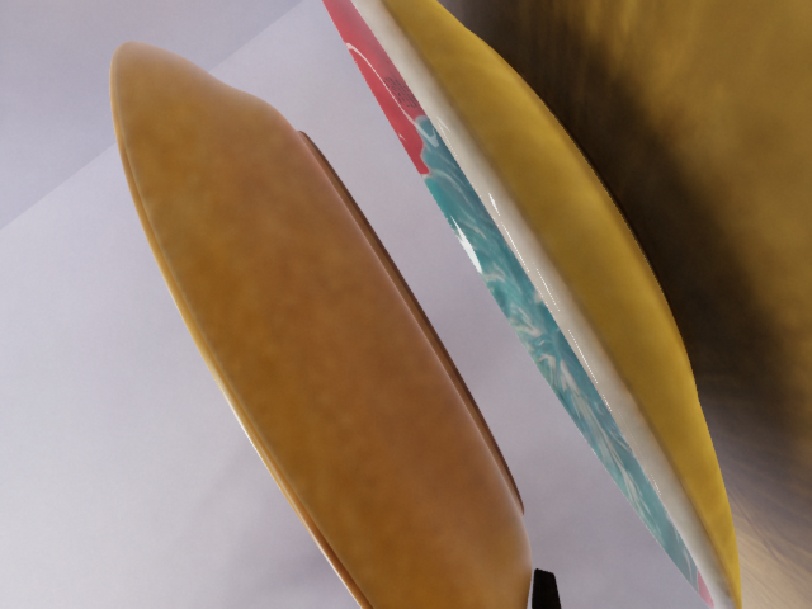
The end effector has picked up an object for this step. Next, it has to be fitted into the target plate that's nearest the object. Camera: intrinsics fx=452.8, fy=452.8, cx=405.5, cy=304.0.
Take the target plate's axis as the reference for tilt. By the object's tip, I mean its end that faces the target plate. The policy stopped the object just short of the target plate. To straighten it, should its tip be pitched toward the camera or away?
Its tip should be pitched toward the camera.
